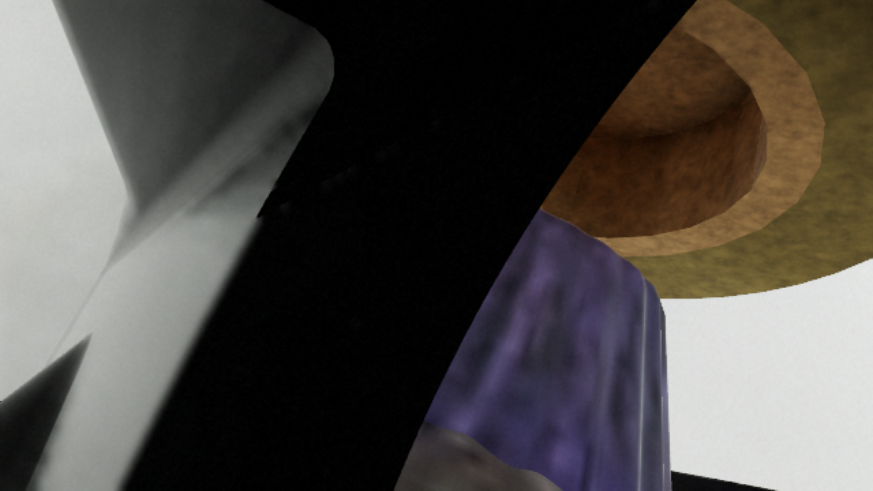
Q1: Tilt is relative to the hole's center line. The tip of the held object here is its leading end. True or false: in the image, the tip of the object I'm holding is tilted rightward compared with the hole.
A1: True

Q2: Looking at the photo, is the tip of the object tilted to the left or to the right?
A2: To the right.

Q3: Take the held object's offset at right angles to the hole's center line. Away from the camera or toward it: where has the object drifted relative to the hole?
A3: Toward it

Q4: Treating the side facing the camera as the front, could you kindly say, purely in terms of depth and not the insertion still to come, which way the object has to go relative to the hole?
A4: Toward the back

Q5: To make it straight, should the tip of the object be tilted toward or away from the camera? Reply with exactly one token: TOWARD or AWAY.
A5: AWAY
